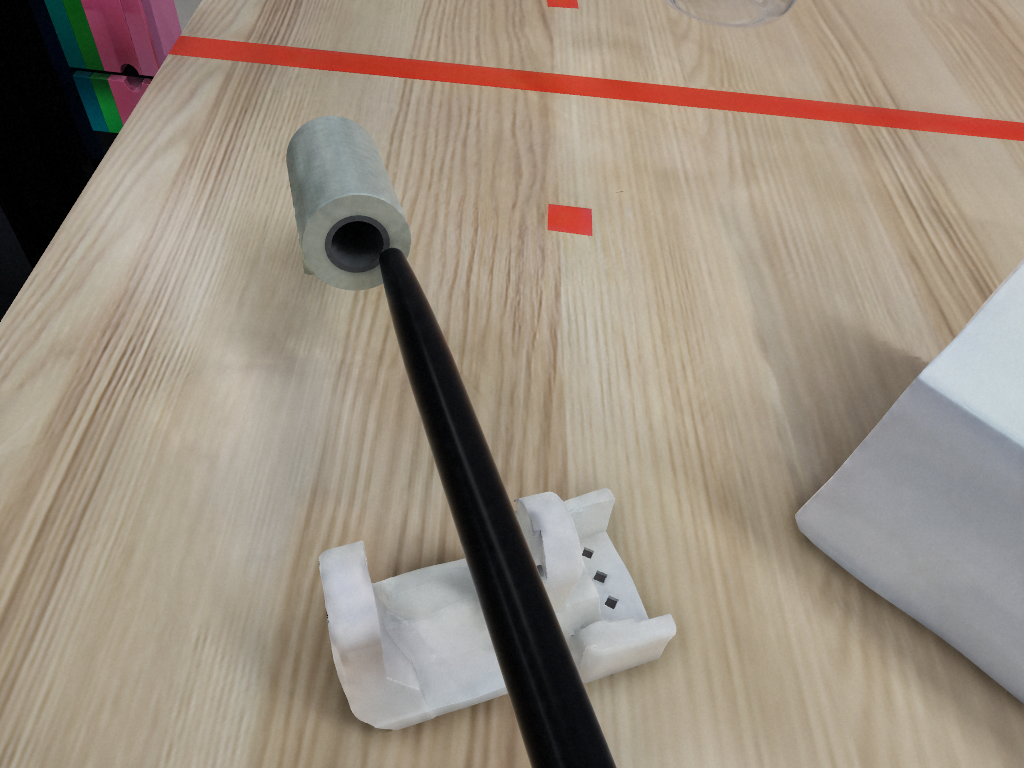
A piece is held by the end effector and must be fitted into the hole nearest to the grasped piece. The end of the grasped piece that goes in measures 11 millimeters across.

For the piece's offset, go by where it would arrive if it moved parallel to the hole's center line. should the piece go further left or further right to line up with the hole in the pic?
further left
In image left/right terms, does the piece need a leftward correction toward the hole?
Yes
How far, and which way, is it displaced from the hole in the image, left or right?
8.0 mm right
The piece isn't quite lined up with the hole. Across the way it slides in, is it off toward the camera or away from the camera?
away
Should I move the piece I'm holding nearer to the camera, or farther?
I should move it nearer.
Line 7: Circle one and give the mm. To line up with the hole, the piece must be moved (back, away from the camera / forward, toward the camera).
Forward, toward the camera, 1.8 mm
